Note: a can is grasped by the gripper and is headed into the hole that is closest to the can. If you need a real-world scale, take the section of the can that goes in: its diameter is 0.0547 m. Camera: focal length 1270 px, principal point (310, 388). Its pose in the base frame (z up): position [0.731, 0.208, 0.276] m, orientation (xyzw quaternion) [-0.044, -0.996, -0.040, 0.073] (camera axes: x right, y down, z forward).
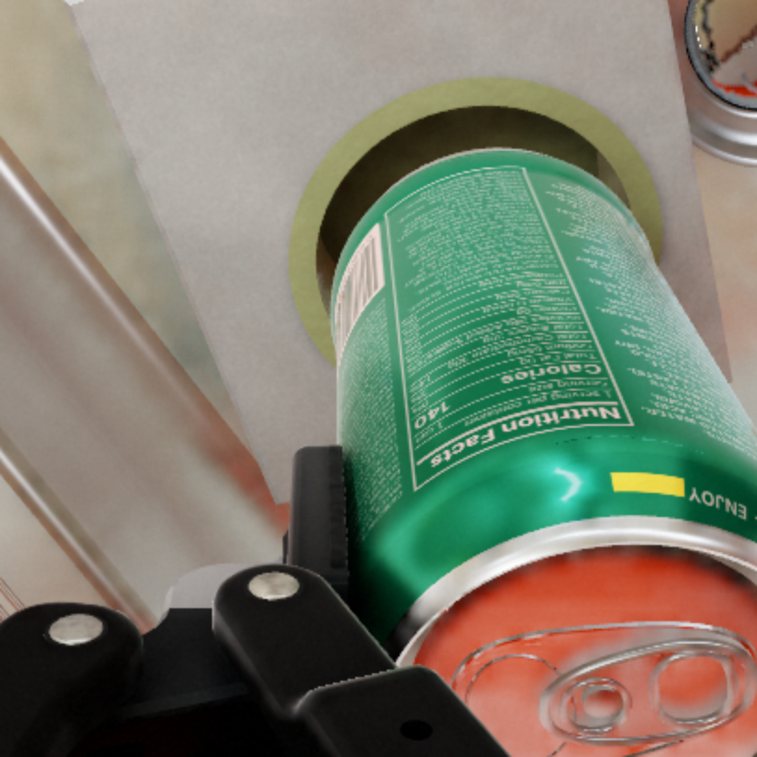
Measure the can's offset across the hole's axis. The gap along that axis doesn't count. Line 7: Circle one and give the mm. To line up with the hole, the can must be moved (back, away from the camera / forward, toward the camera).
Back, away from the camera, 4.1 mm
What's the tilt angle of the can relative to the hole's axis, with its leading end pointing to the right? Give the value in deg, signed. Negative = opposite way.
1
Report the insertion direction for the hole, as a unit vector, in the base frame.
[-0.15, -0.45, -0.88]
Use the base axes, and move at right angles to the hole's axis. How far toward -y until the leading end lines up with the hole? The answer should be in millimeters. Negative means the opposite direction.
-3.7
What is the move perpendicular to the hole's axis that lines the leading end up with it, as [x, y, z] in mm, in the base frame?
[-0.6, 3.7, -1.8]
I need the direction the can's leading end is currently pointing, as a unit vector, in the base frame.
[-0.17, -0.44, -0.88]
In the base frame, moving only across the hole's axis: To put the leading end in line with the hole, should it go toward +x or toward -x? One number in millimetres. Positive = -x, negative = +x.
0.6
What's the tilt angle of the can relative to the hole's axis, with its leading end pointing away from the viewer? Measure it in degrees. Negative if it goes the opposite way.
1
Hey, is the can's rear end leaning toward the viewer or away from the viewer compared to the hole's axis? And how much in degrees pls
Toward, 1°
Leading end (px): (486, 286)
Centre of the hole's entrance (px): (474, 259)
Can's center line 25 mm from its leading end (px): (506, 358)
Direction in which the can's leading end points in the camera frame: [0.00, -0.52, 0.85]
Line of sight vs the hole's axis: 27°
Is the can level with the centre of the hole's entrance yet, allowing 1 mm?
No
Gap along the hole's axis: 19.1 mm
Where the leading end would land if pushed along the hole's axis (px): (472, 239)
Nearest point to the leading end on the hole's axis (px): (488, 307)
